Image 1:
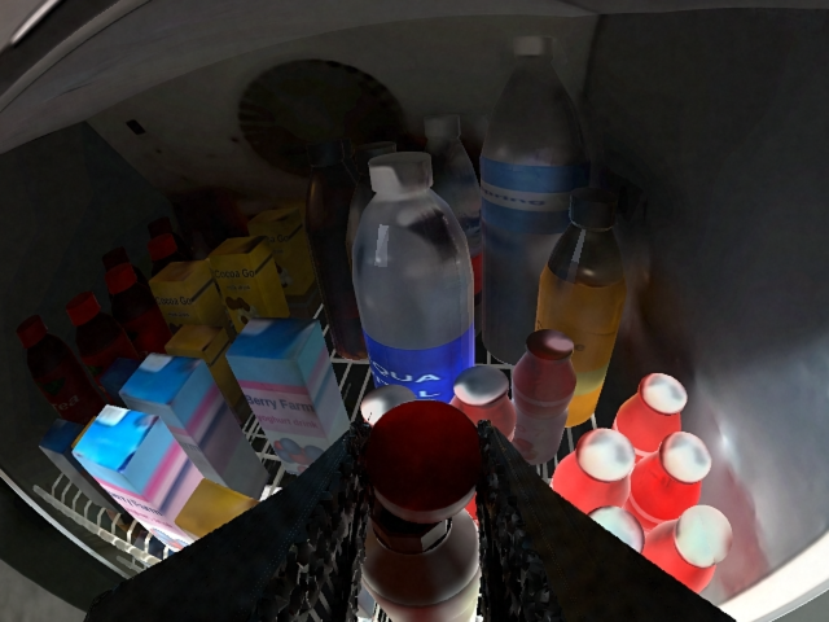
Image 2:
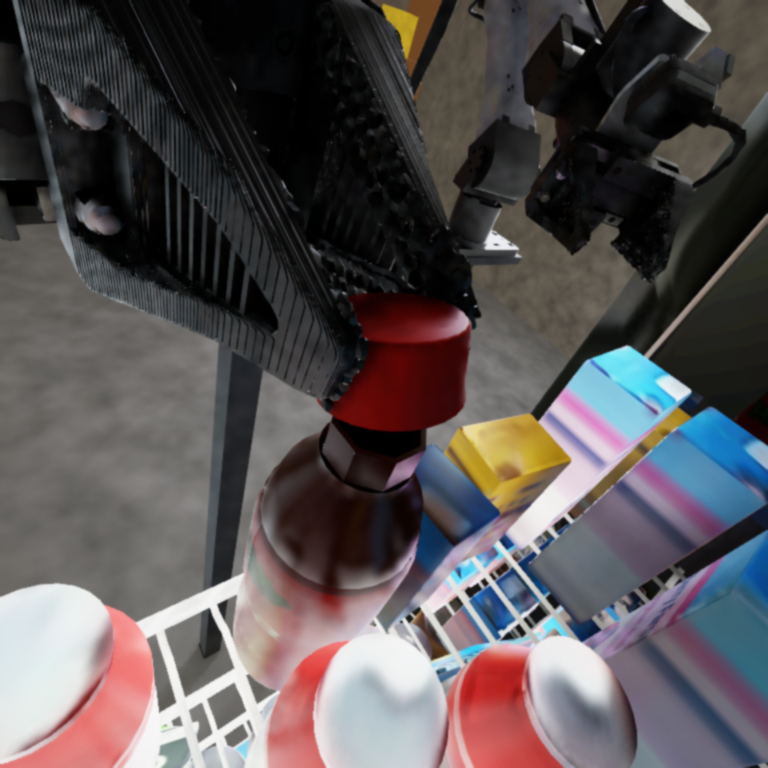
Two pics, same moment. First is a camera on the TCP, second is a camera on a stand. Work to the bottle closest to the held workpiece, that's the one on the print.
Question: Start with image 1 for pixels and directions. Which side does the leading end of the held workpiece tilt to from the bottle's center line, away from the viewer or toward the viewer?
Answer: Away
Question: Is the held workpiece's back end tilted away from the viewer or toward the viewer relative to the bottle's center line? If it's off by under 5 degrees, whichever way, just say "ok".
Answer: Toward
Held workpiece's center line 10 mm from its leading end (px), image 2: (392, 342)
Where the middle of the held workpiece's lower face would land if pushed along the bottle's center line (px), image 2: (369, 438)
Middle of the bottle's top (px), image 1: (407, 502)
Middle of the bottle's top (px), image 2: (382, 422)
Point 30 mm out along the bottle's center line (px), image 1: (394, 446)
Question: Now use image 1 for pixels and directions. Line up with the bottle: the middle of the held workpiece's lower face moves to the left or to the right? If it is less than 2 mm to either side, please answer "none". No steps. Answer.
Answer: Left
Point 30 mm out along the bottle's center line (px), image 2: (426, 319)
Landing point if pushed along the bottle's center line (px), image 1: (428, 495)
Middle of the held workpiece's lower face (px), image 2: (390, 387)
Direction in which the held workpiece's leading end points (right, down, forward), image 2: [-0.04, 0.88, 0.48]
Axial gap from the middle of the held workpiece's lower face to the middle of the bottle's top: 16 mm
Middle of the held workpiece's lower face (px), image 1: (425, 468)
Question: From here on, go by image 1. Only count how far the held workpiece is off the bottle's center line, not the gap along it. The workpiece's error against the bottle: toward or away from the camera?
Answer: Away
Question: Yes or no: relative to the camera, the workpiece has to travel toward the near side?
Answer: Yes
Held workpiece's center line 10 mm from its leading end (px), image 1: (424, 458)
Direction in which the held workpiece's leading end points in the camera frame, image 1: [0.04, 0.61, 0.79]
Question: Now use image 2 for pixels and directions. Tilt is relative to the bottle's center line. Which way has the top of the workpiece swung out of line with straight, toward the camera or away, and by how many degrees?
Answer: Away from the camera, 7°
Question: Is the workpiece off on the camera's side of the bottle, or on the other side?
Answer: the camera's side
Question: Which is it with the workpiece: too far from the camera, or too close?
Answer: Too close to the camera, 7 mm.
